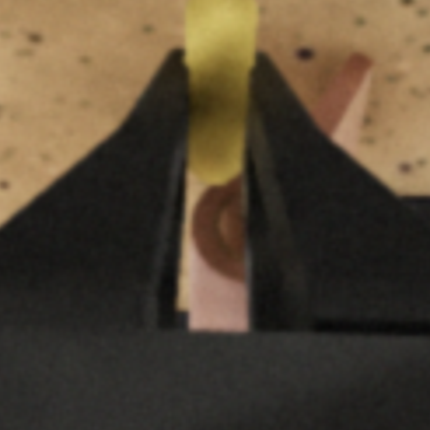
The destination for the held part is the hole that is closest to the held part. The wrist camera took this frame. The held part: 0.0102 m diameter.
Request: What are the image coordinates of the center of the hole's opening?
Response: x=256, y=225

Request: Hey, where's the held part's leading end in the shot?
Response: x=214, y=170

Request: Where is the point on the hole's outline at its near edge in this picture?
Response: x=254, y=258

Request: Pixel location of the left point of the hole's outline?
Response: x=219, y=223

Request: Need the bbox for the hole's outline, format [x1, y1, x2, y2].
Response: [219, 194, 292, 258]

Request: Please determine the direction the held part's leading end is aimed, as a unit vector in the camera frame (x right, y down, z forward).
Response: [-0.03, 0.73, 0.68]

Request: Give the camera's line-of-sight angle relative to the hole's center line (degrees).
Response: 31 deg

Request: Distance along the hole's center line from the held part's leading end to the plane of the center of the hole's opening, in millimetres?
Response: 9.0 mm

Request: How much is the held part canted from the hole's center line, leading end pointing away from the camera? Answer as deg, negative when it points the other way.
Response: -6

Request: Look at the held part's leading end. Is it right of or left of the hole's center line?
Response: left

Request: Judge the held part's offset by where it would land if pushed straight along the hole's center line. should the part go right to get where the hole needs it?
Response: yes

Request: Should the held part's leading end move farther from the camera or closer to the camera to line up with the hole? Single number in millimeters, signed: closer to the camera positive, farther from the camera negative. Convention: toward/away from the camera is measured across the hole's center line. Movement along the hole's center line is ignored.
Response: 4.5

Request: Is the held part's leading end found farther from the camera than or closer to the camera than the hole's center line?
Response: farther
